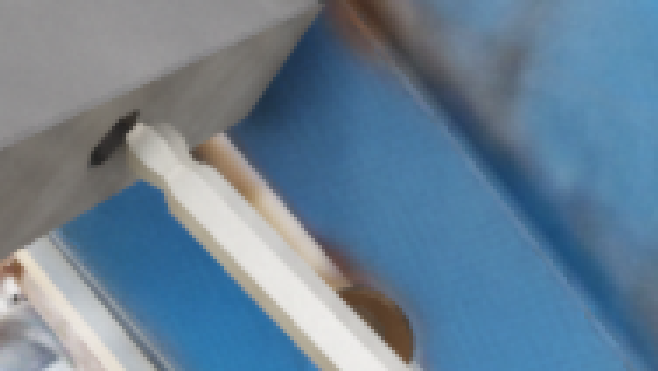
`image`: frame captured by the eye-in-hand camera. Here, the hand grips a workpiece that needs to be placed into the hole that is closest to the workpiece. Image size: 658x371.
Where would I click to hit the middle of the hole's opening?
(113, 140)

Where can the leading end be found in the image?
(137, 132)

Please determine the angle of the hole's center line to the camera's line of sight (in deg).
76

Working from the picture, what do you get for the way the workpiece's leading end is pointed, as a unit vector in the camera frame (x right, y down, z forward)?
[-0.68, -0.70, 0.21]

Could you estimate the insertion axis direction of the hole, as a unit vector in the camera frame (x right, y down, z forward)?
[-0.75, -0.65, 0.08]

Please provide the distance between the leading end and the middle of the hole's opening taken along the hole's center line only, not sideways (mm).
0.5

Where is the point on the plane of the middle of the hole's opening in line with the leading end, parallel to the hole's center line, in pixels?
(133, 128)

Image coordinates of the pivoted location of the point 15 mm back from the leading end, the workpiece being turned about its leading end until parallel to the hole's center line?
(259, 239)

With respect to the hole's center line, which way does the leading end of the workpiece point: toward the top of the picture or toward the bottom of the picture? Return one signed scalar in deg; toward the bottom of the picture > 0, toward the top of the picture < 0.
-5

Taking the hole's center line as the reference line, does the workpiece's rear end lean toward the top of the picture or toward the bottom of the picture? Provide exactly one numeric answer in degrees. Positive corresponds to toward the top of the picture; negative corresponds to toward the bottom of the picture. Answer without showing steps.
-5

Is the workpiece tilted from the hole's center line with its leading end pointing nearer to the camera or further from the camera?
Further

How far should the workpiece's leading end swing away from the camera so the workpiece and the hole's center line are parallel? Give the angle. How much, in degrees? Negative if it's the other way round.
-7

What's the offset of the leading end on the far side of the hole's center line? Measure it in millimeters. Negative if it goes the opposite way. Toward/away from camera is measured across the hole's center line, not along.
+2.8

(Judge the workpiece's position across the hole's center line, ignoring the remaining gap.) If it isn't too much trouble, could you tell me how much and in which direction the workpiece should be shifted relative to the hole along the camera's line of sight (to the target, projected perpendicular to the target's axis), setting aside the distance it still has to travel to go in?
2.8 mm toward the camera
